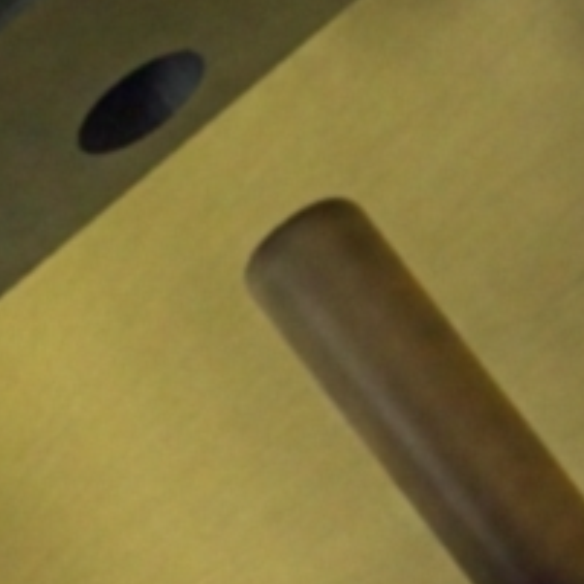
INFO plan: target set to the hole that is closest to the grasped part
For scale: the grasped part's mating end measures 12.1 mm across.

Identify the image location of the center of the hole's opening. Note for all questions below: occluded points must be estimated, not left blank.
(142, 103)

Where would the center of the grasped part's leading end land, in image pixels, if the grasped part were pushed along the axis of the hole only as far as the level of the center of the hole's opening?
(190, 103)

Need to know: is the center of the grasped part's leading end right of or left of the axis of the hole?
Right

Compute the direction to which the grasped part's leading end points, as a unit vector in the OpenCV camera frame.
[-0.59, -0.75, 0.31]

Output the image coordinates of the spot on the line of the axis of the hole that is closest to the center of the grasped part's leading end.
(246, 239)

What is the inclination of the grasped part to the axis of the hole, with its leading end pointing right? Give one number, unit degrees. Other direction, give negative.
0

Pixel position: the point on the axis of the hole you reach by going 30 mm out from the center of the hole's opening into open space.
(362, 392)

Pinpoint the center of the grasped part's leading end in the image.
(290, 231)

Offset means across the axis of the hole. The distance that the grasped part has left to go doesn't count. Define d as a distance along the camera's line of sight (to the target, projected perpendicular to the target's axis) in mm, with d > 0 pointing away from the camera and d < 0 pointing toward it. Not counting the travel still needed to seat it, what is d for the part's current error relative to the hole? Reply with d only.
6.4

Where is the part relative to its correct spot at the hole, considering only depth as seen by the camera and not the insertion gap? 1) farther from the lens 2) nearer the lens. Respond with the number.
1

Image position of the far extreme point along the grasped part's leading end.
(299, 245)

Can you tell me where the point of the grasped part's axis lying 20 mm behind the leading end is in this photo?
(439, 422)

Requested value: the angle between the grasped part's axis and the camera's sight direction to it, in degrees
75 deg

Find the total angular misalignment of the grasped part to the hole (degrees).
0 deg
